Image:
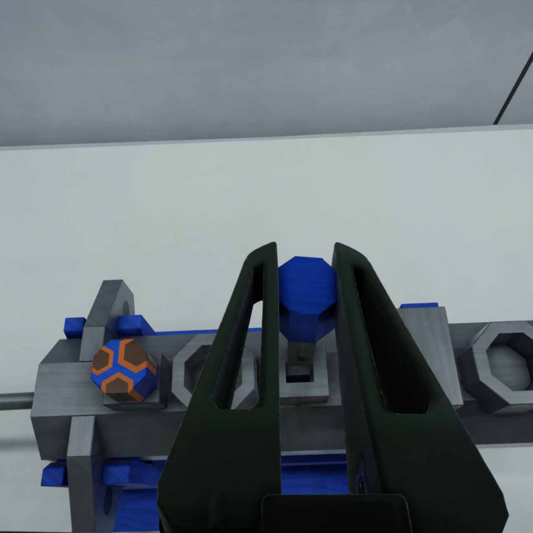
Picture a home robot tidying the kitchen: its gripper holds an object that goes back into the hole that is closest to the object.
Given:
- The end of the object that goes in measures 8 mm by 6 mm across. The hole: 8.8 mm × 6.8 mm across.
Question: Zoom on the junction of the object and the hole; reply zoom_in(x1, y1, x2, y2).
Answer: zoom_in(250, 300, 350, 400)
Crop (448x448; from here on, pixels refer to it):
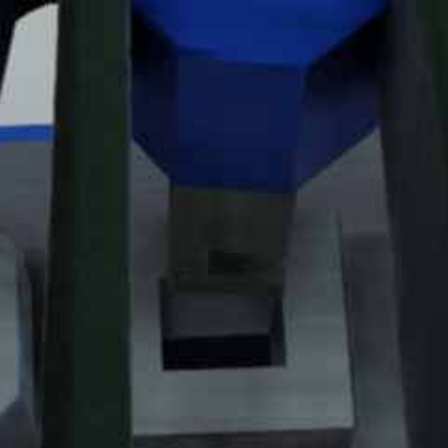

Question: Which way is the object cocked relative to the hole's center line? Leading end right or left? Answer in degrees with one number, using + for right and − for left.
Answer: -1

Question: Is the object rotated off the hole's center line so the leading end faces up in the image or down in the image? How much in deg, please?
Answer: Down, 9 degrees

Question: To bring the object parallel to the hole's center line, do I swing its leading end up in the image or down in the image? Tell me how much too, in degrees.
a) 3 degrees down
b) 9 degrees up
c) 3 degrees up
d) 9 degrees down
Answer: b

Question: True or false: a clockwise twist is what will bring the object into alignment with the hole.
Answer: False

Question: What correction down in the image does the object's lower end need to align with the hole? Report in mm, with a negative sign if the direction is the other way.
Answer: 3.3

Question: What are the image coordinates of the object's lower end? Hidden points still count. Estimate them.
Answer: x=227, y=254

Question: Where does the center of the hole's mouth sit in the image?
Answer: x=221, y=321

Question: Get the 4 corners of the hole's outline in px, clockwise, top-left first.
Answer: x=157, y=276, x=280, y=271, x=287, y=367, x=162, y=371

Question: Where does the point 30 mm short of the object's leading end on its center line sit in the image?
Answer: x=244, y=39

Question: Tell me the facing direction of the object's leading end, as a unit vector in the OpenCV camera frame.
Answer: [0.03, 0.56, 0.83]

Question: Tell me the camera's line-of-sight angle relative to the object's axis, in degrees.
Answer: 24 degrees

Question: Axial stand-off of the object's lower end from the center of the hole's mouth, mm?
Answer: Unclear from nearly end-on: probably 2 to 19 mm. A side view would help.

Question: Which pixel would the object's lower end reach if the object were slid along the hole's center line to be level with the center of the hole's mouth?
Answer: x=225, y=275

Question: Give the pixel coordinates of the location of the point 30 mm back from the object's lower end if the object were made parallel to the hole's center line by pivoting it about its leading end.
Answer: x=241, y=118

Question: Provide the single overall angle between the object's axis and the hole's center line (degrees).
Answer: 9 degrees
